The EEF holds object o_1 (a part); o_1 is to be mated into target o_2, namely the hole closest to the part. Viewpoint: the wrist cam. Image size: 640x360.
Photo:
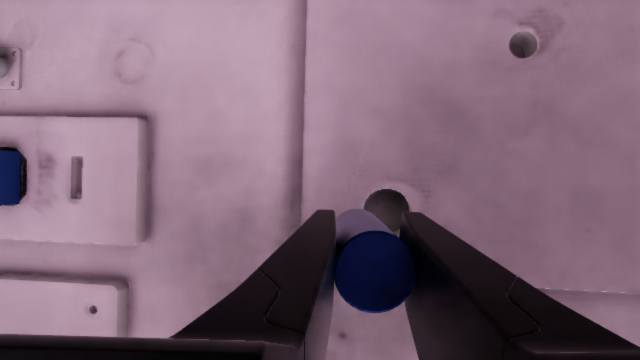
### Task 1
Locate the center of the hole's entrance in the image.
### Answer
[386, 213]

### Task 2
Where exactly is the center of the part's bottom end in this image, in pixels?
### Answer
[356, 235]

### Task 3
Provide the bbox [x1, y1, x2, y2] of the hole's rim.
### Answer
[362, 188, 411, 237]

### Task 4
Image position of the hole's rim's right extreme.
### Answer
[411, 213]

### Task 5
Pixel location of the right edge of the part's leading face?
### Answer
[383, 235]

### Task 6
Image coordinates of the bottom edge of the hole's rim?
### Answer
[386, 237]

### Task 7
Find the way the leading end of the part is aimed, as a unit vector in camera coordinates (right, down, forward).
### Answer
[0.00, -0.03, 1.00]

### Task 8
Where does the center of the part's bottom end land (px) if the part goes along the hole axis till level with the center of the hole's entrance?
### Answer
[360, 226]

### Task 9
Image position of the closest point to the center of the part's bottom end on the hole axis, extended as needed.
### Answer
[388, 220]

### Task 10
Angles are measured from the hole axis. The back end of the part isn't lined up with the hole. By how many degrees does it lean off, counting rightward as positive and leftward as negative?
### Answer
+6.8°

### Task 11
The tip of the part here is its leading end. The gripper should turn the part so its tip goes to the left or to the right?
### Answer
So the tip goes to the right.

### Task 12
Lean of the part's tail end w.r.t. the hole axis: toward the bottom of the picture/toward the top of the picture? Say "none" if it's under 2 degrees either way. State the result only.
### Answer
none

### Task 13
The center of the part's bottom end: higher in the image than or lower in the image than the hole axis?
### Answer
Lower

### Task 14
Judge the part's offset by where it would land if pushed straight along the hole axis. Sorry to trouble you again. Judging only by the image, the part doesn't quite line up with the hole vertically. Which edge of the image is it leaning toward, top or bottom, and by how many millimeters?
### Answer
Bottom, 5 mm
